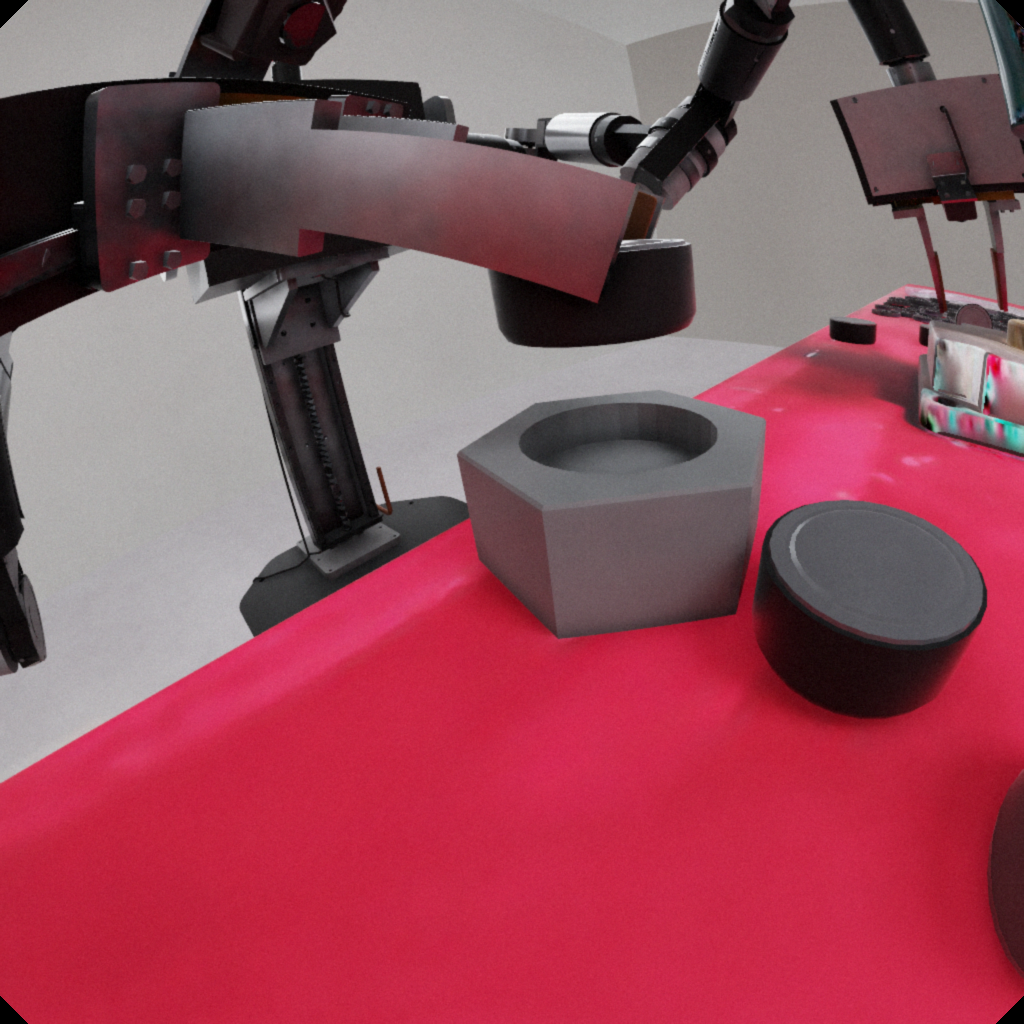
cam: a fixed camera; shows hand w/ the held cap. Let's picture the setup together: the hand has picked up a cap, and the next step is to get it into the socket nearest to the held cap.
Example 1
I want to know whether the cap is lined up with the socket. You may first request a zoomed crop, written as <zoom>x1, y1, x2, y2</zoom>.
<zoom>420, 180, 790, 550</zoom>
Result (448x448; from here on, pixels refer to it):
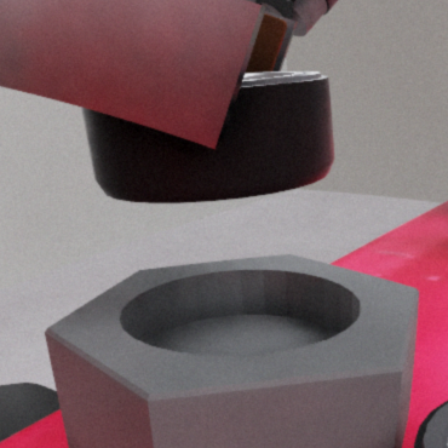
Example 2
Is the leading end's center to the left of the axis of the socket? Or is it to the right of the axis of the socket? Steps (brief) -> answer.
Leading end at [215, 174], socket at [239, 304]
Gap along the axis ≈ 18.6 mm
Pushed straight in, it lands at [226, 293]
Its miss has a component of 12.7 px to the left
Scale that way ≈ 6.6 px/mm
Offset = 12.7 / 6.6 = 1.9 mm
=> Left
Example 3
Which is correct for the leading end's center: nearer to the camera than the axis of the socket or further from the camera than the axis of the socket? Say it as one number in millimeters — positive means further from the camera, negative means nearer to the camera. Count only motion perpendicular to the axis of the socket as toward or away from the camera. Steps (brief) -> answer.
Leading end at [215, 174], socket at [239, 304]
Gap along the axis ≈ 18.6 mm
Pushed straight in, it lands at [226, 293]
Its miss has a component of 11.6 px further from the camera
Scale that way ≈ 2.18 px/mm
Offset = 11.6 / 2.18 = 5.3 mm
=> 5.3
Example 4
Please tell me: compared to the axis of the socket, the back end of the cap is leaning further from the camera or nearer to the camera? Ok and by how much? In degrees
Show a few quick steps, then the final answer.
If it were straight, the cap would be seen about 83° from end-on
It's seen about 79° from end-on
Its back end leans 83 - 79 = 4° nearer to the camera, so its leading end points further from the camera
=> Nearer, 4°
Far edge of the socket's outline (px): [236, 270]
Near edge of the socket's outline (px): [244, 355]
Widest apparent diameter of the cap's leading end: 234 px
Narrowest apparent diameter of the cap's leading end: 47 px
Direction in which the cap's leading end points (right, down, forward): [0.17, 0.83, 0.53]
